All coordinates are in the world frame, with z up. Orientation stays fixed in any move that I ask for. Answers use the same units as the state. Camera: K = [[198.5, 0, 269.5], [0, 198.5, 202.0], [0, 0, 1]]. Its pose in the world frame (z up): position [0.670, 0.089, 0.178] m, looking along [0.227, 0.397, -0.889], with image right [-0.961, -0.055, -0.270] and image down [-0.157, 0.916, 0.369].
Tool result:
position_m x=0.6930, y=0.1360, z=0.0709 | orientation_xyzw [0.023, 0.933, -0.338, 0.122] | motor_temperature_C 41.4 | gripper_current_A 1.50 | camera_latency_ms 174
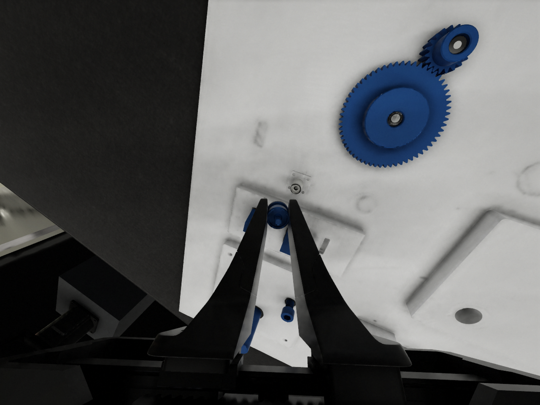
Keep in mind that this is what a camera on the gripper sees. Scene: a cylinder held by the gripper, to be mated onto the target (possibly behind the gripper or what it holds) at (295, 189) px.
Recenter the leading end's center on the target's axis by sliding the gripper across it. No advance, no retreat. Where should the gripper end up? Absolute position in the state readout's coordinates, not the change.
x=0.6870, y=0.1302, z=0.0709
